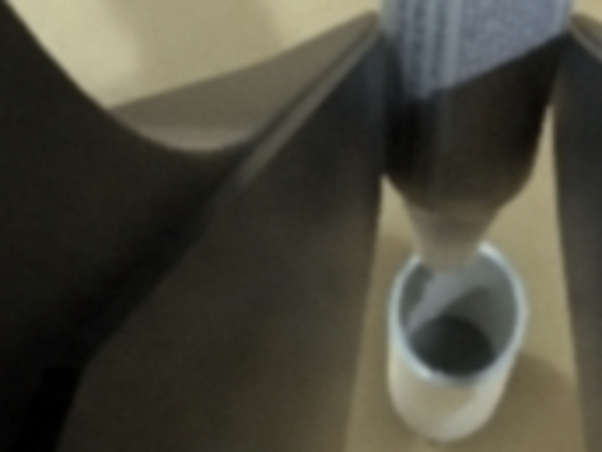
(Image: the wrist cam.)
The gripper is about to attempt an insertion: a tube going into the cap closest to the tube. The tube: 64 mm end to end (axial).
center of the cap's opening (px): (458, 308)
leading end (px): (446, 246)
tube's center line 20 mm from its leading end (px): (463, 117)
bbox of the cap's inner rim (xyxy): [399, 247, 516, 375]
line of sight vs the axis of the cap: 21°
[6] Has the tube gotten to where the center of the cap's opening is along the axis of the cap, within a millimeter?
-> no
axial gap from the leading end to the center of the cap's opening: 0.009 m
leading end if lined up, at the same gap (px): (466, 273)
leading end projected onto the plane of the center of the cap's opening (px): (439, 283)
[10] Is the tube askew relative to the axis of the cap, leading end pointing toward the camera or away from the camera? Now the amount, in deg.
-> toward, 10°
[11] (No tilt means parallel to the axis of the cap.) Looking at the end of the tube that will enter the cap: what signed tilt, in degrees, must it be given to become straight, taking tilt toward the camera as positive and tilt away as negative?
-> -10°
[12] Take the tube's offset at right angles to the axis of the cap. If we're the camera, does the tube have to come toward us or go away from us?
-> toward us
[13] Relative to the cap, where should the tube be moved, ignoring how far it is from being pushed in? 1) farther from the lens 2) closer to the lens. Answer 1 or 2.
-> 2
